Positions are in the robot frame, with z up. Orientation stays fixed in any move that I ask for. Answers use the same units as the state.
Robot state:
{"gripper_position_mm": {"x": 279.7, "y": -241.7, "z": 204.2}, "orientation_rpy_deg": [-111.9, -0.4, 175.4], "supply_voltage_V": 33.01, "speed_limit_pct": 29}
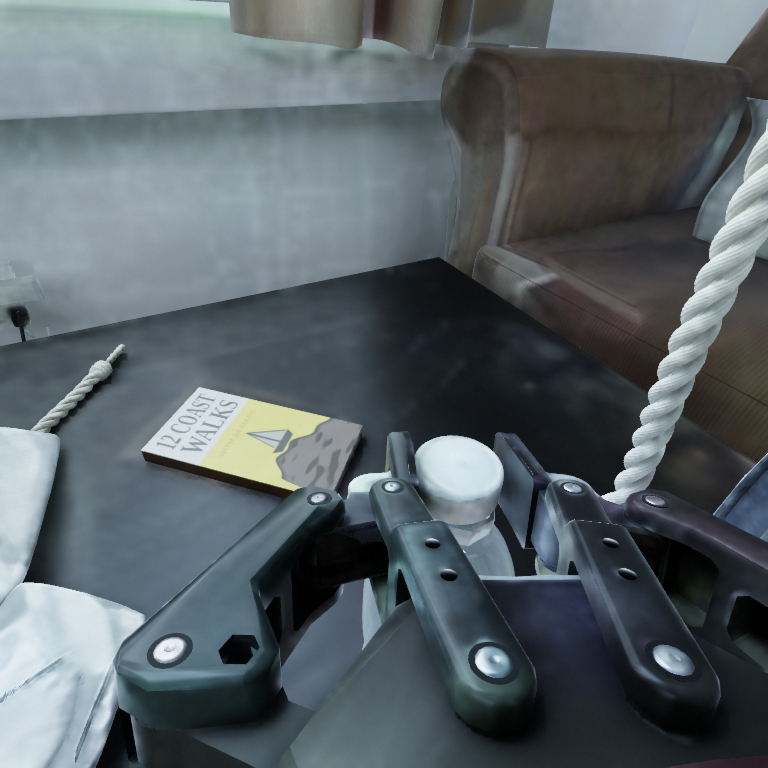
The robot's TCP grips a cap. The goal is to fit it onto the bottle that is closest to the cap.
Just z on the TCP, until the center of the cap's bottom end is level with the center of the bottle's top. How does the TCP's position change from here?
{"x": 0.0, "y": 0.0, "z": -4.2}
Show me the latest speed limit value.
29%
